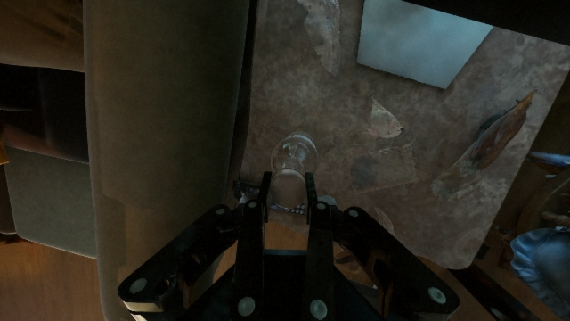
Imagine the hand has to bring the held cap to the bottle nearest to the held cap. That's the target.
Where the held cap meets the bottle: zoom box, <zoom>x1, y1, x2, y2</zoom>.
<zoom>240, 130, 340, 230</zoom>
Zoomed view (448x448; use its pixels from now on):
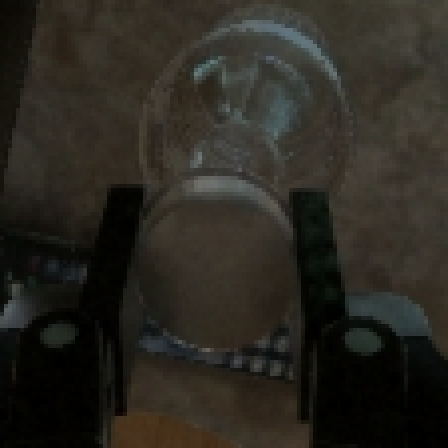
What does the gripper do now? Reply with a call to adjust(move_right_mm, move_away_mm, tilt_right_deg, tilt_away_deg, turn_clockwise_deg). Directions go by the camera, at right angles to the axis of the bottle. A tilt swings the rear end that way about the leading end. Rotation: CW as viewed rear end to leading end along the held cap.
adjust(0.1, 4.4, 0, 1, 0)
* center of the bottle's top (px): x=235, y=177
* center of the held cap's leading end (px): x=218, y=246
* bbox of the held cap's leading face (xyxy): [136, 165, 302, 323]
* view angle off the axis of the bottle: 16°
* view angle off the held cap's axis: 20°
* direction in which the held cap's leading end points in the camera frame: [0.10, -0.20, 0.97]
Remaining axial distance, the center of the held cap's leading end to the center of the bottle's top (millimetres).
Unclear from this far: roughly 55 to 78 mm. A closer look would help.
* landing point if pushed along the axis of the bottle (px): x=239, y=161
